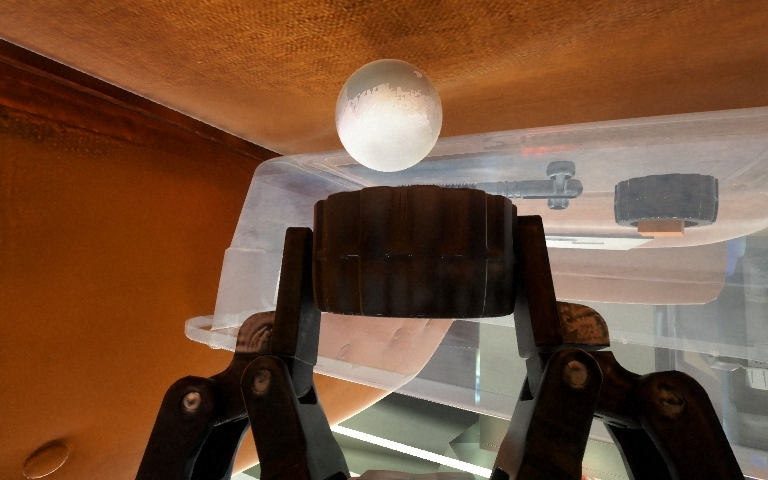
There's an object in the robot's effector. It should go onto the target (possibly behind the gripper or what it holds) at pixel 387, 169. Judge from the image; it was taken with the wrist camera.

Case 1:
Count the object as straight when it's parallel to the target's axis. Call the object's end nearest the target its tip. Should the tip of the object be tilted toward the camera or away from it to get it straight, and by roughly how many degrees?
Toward the camera, 3°
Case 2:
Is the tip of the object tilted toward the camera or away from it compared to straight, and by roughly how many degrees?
Away from the camera, 3°
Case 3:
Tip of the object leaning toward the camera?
No
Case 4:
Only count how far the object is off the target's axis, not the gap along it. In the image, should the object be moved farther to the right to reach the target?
No
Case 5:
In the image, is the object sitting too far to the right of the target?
Yes
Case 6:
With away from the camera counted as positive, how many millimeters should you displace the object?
9 mm
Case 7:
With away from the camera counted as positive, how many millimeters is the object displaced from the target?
-9 mm
